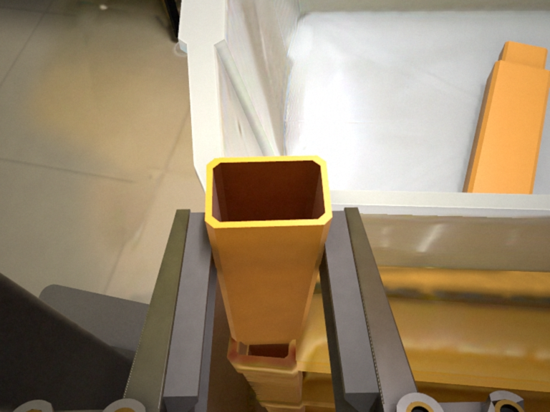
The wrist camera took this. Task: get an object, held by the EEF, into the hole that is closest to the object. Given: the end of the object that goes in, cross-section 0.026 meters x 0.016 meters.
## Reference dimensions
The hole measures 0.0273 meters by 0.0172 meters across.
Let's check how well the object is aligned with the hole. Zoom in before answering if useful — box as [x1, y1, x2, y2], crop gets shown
[190, 250, 330, 390]
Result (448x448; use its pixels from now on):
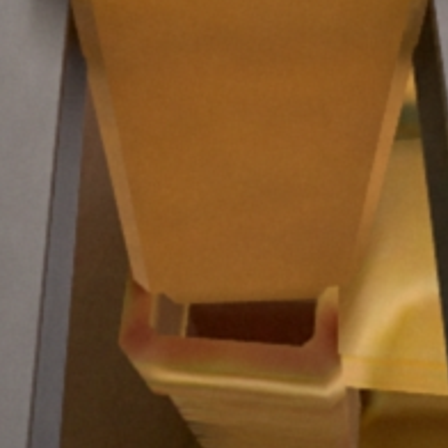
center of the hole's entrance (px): (235, 287)
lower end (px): (245, 251)
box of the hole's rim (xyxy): [146, 229, 322, 348]
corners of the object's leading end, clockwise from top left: (164, 205), (322, 199), (328, 298), (165, 304)
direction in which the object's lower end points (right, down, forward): [-0.02, 0.48, 0.88]
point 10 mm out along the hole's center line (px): (230, 272)
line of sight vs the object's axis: 15.1°
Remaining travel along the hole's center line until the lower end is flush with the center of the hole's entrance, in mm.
Unclear when looking along the axis: probably 0 to 29 mm. A look from the side would settle it.
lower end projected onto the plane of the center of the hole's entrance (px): (248, 261)
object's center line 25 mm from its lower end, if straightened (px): (231, 206)
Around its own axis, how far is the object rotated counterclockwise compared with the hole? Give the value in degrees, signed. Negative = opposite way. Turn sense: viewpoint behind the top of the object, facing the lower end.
7.8
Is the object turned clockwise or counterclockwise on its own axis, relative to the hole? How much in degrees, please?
7.8° counterclockwise
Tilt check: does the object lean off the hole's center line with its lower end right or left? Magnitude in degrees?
4.7° left
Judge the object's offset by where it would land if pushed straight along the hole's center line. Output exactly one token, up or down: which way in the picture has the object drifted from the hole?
up
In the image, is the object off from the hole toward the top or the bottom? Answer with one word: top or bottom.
top
